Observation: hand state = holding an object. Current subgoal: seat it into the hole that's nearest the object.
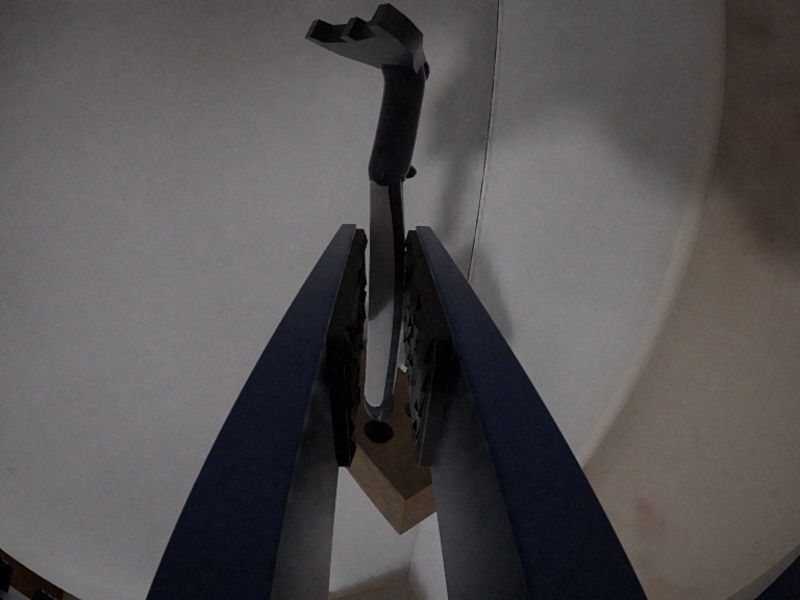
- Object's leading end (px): (378, 412)
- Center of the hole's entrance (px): (378, 431)
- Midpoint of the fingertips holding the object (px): (384, 275)
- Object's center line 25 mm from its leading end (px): (380, 364)
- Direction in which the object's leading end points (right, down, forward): [-0.06, 0.79, 0.60]
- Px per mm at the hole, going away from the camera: 2.1
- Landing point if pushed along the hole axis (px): (378, 431)

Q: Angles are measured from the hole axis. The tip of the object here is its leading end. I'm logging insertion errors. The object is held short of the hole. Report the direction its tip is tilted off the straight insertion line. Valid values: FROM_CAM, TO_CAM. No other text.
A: FROM_CAM

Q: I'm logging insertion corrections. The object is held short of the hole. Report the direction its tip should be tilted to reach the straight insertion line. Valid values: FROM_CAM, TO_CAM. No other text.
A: TO_CAM
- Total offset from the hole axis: 0.0 mm
